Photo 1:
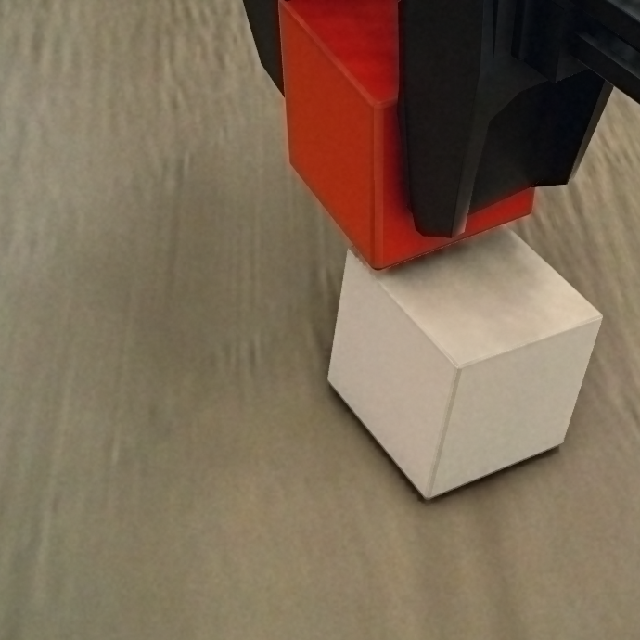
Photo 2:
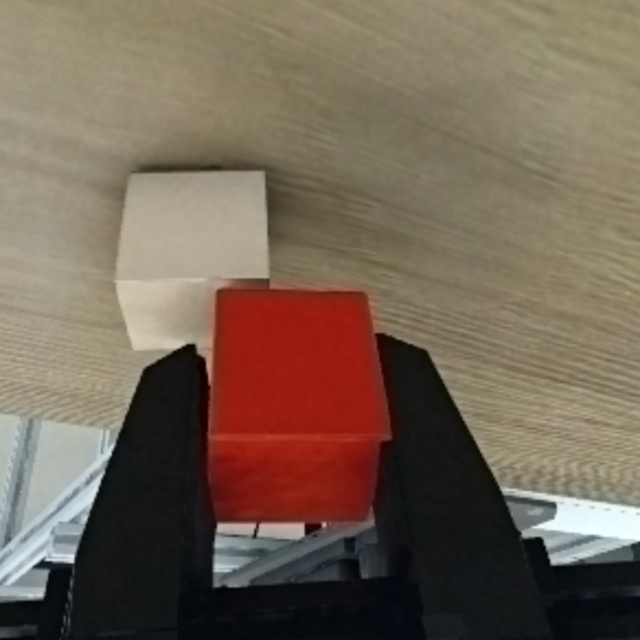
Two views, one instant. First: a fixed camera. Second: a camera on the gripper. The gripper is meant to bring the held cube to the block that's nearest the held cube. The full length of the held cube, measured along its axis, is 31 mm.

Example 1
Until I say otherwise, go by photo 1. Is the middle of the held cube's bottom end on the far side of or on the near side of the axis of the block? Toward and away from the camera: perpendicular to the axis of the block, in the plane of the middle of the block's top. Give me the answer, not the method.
Far side

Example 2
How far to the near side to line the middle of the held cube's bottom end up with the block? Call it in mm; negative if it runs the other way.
12.8

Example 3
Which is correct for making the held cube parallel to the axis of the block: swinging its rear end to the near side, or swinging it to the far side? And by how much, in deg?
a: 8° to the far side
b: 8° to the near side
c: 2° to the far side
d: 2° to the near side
a

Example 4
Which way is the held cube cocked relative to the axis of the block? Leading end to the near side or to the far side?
Far side

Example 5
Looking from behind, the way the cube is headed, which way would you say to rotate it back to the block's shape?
Counterclockwise.

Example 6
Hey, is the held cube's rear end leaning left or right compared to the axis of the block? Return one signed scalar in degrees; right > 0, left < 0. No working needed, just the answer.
-7

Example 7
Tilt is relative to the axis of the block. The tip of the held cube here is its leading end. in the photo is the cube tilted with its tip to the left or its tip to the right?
right
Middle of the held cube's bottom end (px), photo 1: (409, 188)
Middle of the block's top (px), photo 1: (475, 279)
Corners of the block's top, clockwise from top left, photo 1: (344, 244), (489, 206), (606, 315), (458, 367)
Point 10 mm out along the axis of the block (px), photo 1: (488, 227)
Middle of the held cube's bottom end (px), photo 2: (286, 335)
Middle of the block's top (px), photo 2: (197, 317)
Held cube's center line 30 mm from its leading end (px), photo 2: (293, 481)
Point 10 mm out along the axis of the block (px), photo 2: (195, 362)
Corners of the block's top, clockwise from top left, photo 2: (112, 283), (271, 278), (269, 346), (132, 351)
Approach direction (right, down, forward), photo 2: [-0.05, -0.73, 0.68]
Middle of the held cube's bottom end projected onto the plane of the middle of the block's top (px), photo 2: (284, 312)
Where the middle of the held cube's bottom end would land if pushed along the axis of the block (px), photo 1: (404, 215)

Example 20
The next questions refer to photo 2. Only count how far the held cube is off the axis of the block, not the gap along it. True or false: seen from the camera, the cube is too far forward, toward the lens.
True
